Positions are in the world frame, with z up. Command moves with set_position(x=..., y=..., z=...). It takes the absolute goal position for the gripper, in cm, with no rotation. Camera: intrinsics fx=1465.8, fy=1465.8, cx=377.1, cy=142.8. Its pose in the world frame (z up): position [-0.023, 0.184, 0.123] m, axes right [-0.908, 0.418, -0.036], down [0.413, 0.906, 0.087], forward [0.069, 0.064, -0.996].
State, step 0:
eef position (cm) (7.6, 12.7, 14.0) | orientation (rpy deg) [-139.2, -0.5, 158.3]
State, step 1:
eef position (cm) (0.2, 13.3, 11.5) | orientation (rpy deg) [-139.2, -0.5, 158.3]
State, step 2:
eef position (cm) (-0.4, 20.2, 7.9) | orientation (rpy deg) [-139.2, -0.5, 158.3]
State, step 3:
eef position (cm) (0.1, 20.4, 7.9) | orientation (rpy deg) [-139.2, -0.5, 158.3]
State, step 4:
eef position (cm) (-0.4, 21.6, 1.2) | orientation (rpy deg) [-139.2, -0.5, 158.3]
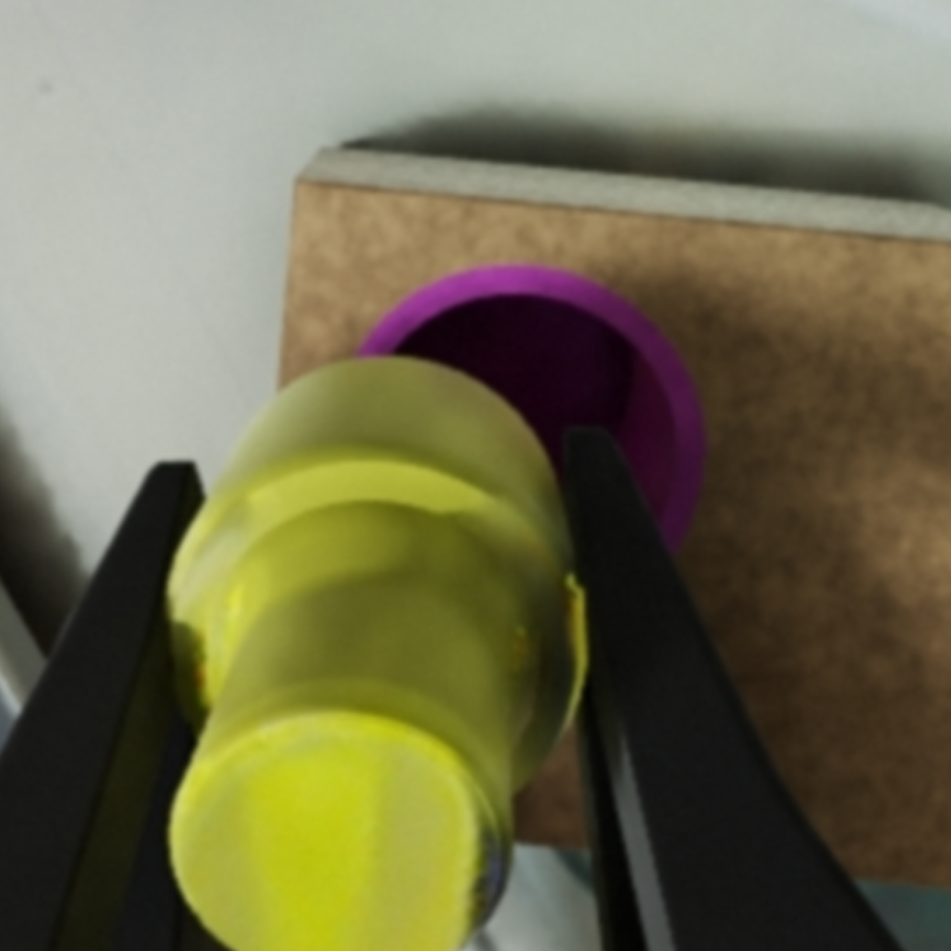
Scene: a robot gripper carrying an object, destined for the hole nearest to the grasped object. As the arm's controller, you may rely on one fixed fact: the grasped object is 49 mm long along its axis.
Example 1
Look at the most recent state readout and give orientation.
[-139.2, -0.5, 158.3]
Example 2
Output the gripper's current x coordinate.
-0.4
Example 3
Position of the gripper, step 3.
(0.1, 20.4, 7.9)
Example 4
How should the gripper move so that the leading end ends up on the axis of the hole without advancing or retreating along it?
set_position(x=-1.5, y=21.9, z=1.2)
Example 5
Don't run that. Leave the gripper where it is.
set_position(x=-0.4, y=21.6, z=1.2)
